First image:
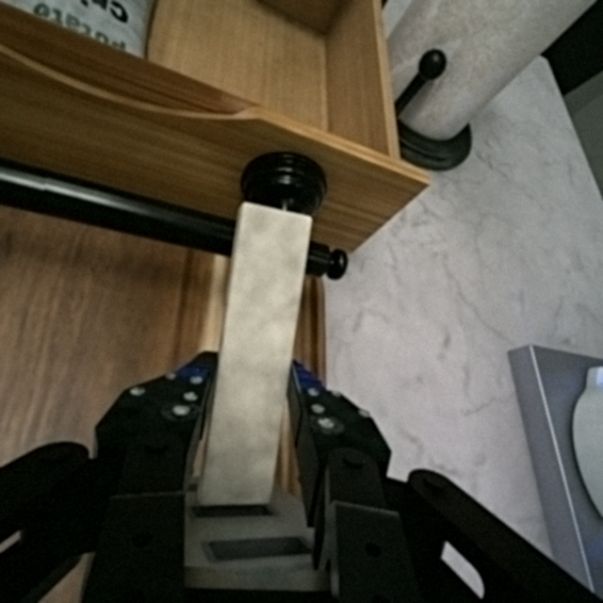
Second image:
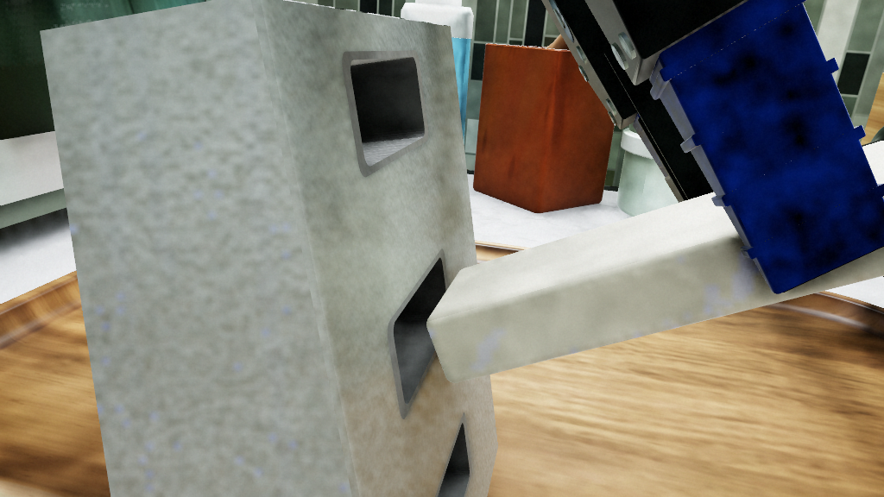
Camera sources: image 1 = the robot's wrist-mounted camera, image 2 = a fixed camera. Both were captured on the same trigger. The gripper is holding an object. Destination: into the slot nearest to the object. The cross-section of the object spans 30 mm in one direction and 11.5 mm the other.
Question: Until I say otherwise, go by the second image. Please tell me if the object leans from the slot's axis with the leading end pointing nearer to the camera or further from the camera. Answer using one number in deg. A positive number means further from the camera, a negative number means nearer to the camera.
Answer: 3

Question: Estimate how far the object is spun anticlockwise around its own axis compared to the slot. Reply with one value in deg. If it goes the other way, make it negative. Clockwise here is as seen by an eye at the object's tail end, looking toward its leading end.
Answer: -5

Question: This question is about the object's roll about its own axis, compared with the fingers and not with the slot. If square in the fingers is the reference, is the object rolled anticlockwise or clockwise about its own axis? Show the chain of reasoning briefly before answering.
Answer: Across its leading end, its midline runs from (441, 291) to (463, 350)
Square in the fingers, that would run from (442, 290) to (462, 352)
So it's rolled about 10° anticlockwise
Final answer: anticlockwise

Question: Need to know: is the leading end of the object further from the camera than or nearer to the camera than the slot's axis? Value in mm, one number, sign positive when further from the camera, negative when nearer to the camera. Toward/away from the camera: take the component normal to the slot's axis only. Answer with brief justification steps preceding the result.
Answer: The second image: leading end at (452, 321), slot at (425, 322)
The first image: leading end at (233, 498), slot at (232, 511)
Let g be the gap along the axis, d the offset away from the second image's camera, and s the offset downward in the second image
s ≈ -0.1 mm
In the second image it looks 4.8 mm out along the axis: 0.96 g + 0.28 d = 4.8
In the first image it looks -0.3 mm across the axis (right is positive): -0.99 d + 0.15 s = -0.3
Solving: g = 4.9 mm, d = 0.3 mm
Final answer: 0.3

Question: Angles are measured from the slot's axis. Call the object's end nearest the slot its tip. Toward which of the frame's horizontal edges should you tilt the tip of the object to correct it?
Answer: Toward the top edge

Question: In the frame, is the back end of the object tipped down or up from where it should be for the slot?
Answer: up
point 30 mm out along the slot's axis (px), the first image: (242, 436)
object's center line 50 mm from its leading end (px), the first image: (250, 382)
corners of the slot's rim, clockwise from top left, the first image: (190, 506), (264, 505), (274, 515), (196, 518)
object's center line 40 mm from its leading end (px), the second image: (684, 255)
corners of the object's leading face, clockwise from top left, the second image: (456, 269), (475, 321), (447, 388), (421, 321)
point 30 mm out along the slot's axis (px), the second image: (599, 319)
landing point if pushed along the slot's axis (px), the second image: (426, 321)
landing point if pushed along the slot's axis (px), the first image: (232, 511)
